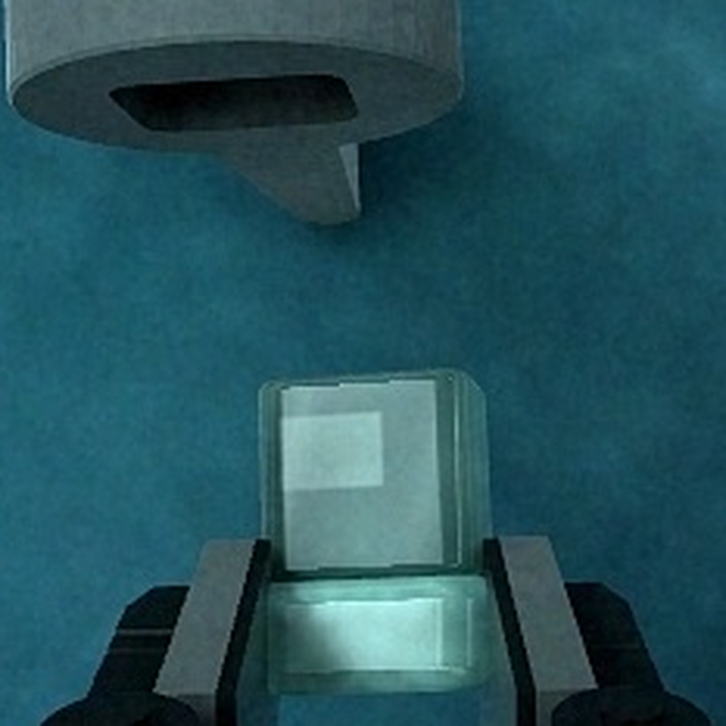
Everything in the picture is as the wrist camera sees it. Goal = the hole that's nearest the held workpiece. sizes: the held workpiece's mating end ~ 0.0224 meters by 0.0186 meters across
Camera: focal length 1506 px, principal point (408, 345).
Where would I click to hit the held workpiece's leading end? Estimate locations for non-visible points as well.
(375, 385)

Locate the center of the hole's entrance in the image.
(239, 105)

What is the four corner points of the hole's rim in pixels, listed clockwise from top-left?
(99, 87), (341, 72), (363, 121), (150, 134)

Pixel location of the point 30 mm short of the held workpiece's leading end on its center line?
(384, 669)

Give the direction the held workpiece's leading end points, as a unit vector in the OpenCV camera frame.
[-0.04, -0.98, 0.19]

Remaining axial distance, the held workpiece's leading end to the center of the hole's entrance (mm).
32.0 mm

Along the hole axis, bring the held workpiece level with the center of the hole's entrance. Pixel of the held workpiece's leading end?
(363, 95)

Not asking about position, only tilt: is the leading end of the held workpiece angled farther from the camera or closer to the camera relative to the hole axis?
farther

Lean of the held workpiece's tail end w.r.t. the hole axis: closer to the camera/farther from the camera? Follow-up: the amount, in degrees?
closer, 6 degrees

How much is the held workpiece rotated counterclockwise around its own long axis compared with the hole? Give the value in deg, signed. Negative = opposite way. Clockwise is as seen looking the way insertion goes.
5

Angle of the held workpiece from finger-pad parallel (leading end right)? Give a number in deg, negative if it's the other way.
-1

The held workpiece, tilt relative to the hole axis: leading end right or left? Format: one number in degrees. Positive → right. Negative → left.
1

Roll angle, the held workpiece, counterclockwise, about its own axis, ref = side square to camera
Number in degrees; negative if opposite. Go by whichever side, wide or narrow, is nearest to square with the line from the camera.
11

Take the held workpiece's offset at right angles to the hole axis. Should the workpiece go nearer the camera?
No

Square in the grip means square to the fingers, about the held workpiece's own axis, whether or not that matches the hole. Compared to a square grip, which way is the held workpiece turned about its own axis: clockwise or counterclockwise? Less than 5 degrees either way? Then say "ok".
counterclockwise

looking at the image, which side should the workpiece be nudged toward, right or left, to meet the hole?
left
